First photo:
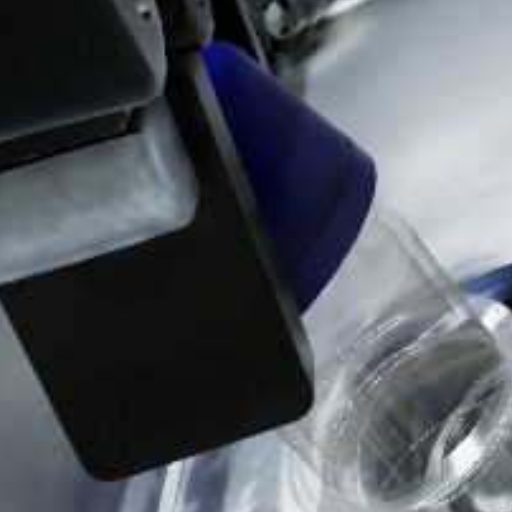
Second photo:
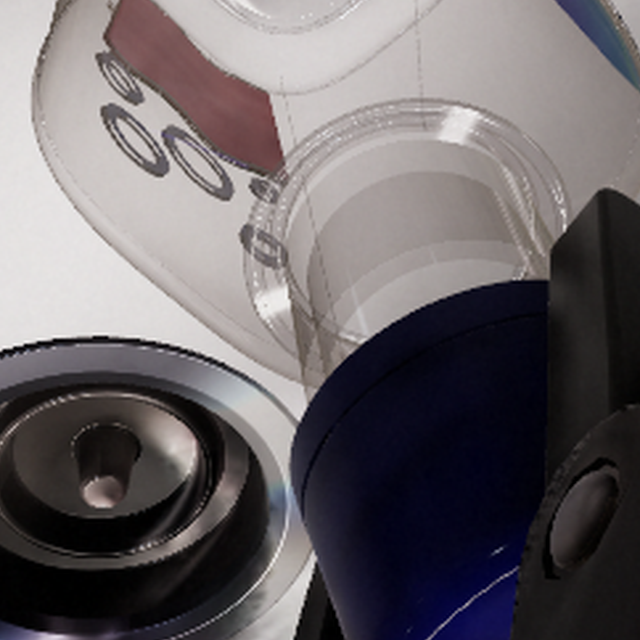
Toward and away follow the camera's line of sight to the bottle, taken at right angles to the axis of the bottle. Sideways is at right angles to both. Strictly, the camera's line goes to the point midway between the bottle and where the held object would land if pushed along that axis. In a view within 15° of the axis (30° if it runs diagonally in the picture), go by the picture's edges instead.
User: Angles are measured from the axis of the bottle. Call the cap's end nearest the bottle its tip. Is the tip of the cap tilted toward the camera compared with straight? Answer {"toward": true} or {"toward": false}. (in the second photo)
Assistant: {"toward": true}
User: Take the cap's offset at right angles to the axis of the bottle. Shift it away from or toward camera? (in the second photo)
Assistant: Toward
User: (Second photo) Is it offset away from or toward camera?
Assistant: Away
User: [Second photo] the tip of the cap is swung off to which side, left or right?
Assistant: left
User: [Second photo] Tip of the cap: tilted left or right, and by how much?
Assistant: Left by 4.8°
